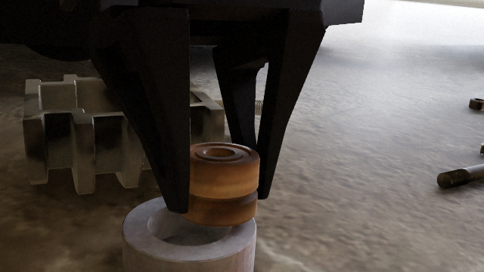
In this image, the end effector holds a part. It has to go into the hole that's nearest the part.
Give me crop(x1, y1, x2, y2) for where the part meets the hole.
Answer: crop(120, 42, 350, 272)
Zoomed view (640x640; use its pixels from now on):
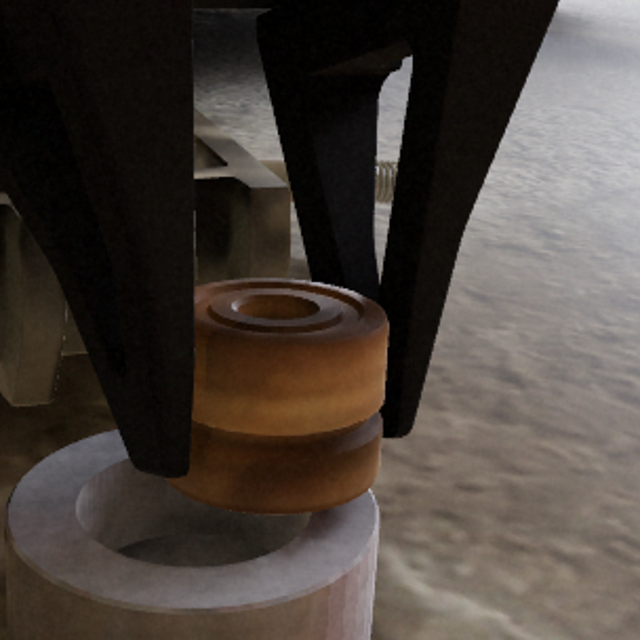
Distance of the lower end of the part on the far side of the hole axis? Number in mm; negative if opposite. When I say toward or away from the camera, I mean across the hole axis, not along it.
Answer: 5.5
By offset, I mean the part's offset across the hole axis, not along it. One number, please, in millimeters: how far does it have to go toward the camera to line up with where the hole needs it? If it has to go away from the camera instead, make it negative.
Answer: +5.5 mm
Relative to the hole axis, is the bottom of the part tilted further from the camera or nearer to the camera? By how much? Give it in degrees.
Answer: 5 deg nearer
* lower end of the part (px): x=269, y=471
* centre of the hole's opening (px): x=194, y=503
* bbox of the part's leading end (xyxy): [160, 429, 378, 519]
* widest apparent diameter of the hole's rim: 235 px
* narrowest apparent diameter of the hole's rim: 119 px
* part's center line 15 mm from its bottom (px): x=273, y=378
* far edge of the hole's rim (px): x=199, y=448
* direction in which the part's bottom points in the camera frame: [-0.05, 0.97, 0.26]
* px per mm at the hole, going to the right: 6.8
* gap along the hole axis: 2.7 mm
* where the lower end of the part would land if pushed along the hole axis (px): x=268, y=486
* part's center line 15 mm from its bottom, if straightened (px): x=273, y=381
